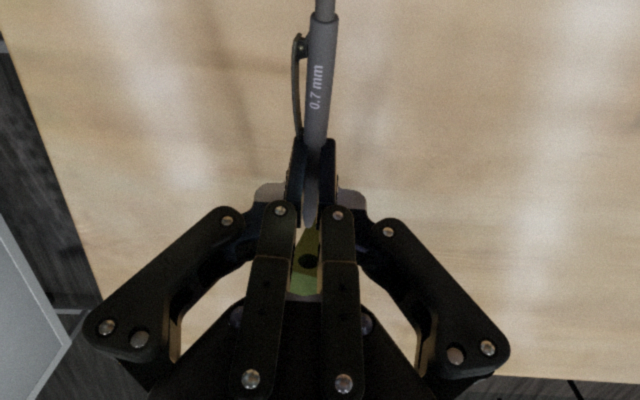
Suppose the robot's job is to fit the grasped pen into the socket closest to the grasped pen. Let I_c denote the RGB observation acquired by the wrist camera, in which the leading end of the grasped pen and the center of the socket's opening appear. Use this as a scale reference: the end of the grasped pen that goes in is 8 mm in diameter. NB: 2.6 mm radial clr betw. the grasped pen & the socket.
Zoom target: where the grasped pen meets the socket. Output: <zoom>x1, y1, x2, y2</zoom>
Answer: <zoom>210, 150, 350, 290</zoom>
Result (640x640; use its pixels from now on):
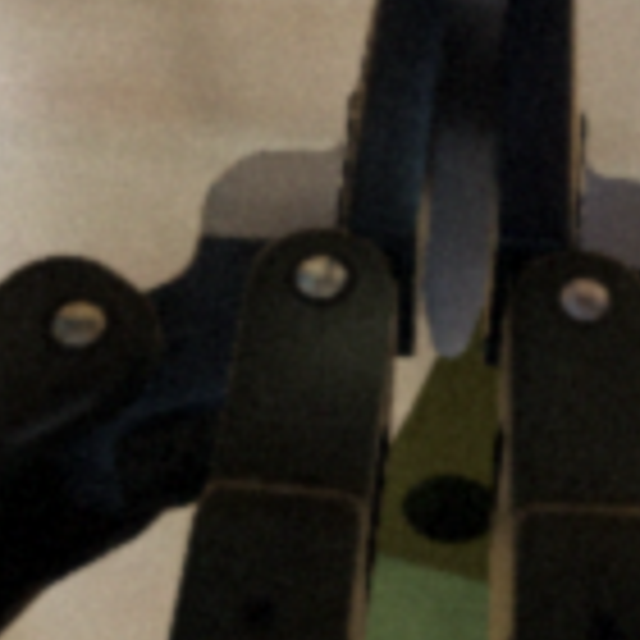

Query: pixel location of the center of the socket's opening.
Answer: x=450, y=508

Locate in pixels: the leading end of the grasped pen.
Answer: x=449, y=345

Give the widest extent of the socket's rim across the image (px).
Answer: 97

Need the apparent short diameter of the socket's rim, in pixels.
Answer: 68

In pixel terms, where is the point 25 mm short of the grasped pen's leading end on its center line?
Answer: x=455, y=237

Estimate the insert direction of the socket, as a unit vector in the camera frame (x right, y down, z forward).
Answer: [-0.08, 0.82, 0.57]

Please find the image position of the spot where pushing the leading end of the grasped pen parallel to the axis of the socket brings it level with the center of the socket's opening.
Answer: x=440, y=469

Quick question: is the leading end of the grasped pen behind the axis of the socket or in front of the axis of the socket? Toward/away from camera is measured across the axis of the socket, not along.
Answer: Behind

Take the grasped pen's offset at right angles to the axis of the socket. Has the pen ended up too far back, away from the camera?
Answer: Yes

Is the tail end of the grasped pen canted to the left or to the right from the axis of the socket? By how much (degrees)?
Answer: 0 degrees

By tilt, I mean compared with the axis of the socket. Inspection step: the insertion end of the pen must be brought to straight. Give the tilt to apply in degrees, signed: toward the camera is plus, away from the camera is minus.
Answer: 20°

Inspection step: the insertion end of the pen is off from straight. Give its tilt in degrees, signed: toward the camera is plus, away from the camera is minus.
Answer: -20°
